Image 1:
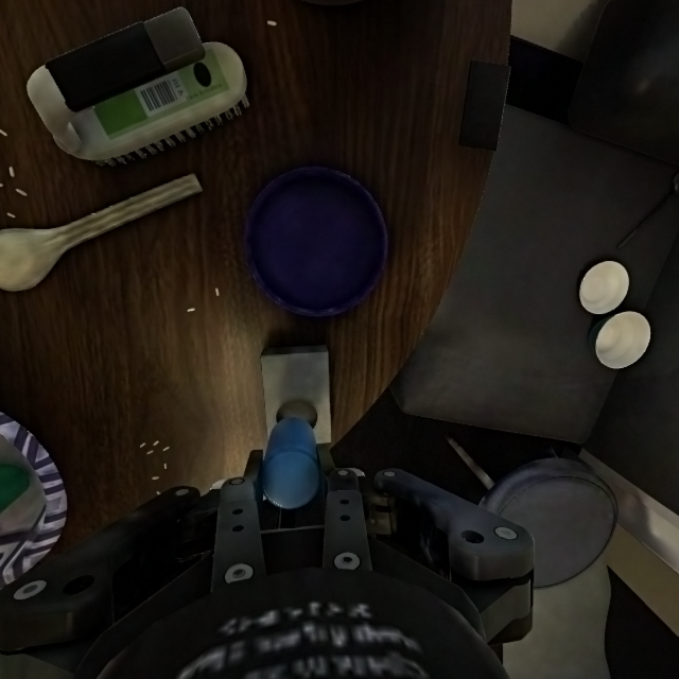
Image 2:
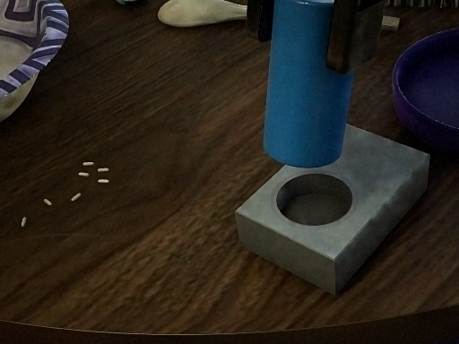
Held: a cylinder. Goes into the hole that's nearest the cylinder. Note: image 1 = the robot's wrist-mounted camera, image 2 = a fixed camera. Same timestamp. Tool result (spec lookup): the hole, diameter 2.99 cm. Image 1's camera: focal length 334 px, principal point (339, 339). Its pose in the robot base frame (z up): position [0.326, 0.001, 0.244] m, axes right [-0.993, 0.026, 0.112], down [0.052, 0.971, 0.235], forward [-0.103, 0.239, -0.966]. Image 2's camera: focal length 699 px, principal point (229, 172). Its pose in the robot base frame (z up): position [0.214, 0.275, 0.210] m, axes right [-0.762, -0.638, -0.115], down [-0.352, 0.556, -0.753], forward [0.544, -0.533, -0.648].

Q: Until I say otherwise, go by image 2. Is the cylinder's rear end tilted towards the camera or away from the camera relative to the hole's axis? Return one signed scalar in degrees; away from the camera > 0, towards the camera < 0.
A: 9
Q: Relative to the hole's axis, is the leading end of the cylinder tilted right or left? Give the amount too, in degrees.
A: 9 deg left
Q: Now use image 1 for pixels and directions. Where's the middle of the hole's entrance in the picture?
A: (296, 417)
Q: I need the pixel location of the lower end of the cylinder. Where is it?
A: (292, 439)
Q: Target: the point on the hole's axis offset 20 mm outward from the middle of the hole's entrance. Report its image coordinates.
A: (296, 431)
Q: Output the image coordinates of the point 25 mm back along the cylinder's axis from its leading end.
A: (291, 452)
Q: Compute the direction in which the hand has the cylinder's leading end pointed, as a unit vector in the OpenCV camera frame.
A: [-0.13, -0.02, 0.99]
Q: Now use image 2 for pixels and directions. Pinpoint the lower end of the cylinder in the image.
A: (302, 148)
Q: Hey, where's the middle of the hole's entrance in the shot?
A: (314, 198)
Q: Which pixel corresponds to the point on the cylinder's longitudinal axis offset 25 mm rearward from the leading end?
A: (309, 87)
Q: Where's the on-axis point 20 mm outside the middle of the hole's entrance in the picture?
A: (312, 159)
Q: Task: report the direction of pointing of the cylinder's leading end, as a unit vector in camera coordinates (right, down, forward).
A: [-0.04, 0.85, 0.53]
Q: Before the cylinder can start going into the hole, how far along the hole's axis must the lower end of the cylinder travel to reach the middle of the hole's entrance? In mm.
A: 25.7 mm
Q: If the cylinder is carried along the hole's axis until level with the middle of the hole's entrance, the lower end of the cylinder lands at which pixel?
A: (305, 198)
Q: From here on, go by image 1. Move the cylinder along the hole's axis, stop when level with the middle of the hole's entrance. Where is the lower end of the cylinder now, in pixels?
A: (293, 420)
